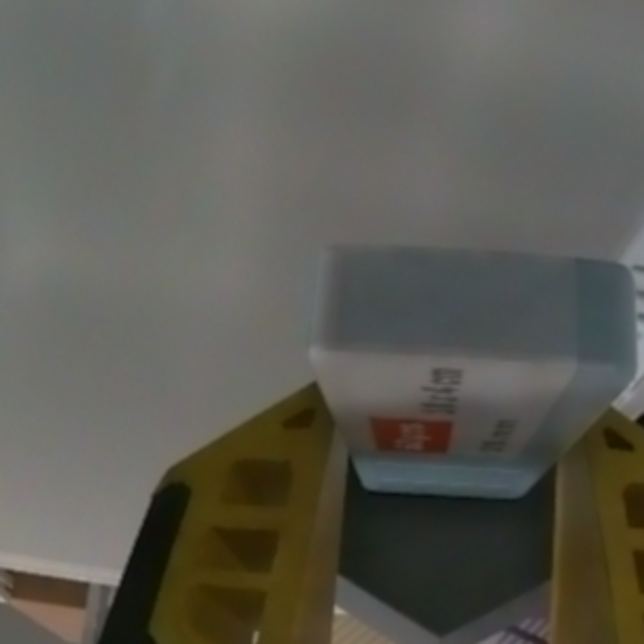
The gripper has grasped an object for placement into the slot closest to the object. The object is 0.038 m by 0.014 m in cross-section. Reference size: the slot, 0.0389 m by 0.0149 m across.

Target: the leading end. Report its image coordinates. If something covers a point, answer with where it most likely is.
(444, 466)
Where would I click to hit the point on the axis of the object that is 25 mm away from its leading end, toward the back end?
(448, 444)
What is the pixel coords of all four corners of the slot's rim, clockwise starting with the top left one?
(367, 438), (524, 445), (525, 501), (362, 494)
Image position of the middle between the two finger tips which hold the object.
(454, 393)
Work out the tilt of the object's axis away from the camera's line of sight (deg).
11
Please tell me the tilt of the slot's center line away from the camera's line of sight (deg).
24
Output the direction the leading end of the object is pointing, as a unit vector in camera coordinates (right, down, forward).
[0.03, 0.18, 0.98]
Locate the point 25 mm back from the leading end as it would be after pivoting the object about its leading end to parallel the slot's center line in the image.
(449, 417)
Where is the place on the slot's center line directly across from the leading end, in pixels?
(445, 467)
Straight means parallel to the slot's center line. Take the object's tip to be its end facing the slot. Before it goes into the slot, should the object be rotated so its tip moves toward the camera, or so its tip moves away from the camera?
It should be rotated so its tip moves toward the camera.
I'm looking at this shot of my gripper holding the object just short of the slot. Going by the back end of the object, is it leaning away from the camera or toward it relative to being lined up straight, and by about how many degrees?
Toward the camera, 14°
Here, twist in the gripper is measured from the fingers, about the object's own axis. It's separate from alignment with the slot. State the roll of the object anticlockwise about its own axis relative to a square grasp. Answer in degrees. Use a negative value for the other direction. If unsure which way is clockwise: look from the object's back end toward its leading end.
0
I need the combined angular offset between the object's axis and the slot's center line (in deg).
14
